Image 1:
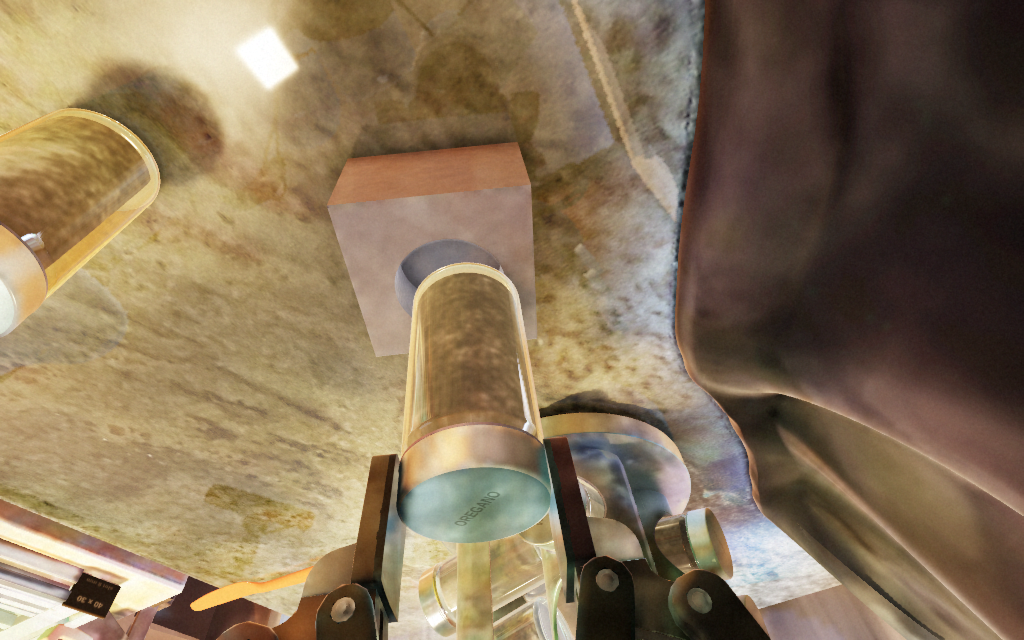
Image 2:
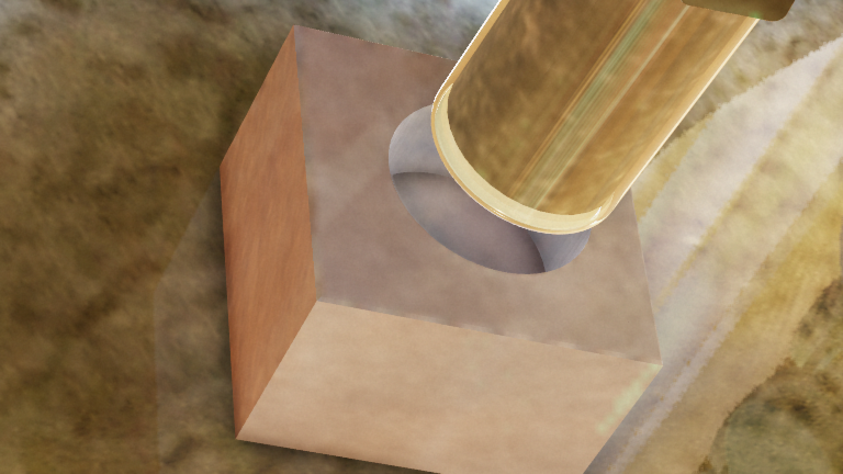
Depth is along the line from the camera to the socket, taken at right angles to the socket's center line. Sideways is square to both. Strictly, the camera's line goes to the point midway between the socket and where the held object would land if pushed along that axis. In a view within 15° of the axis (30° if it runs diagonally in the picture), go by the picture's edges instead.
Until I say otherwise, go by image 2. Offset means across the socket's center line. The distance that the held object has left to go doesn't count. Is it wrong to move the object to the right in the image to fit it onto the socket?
Yes
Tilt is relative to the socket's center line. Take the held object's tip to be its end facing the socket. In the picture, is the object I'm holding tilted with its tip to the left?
Yes
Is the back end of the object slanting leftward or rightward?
It slants rightward.
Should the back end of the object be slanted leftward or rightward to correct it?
It should be slanted leftward.
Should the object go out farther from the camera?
No
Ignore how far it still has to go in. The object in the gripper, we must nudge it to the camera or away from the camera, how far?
To the camera, 8 mm.
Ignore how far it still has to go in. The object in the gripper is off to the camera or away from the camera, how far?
Away from the camera, 8 mm.
